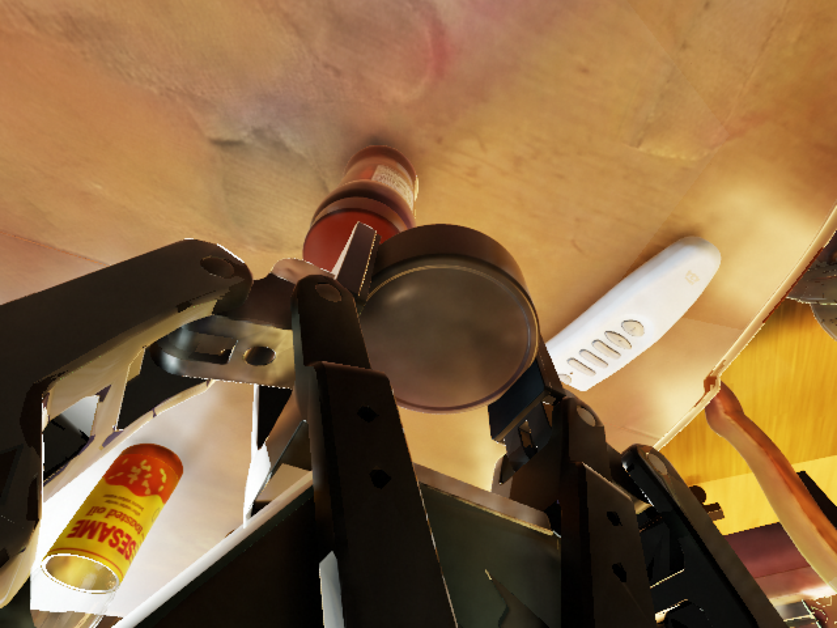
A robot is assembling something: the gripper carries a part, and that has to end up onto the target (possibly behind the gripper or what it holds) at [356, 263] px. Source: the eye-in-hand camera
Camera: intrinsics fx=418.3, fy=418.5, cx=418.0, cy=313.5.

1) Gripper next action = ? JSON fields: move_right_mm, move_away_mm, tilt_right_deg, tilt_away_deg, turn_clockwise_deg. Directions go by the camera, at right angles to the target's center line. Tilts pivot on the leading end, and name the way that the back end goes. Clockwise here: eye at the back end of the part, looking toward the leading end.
{"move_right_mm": -28.3, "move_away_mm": 9.5, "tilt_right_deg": 1, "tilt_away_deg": -1, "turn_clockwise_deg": 0}
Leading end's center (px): (439, 305)
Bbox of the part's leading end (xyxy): [353, 222, 526, 371]
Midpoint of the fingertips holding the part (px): (433, 293)
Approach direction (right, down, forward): [0.01, -0.54, 0.84]
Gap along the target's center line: 38 mm
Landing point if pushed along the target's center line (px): (435, 250)
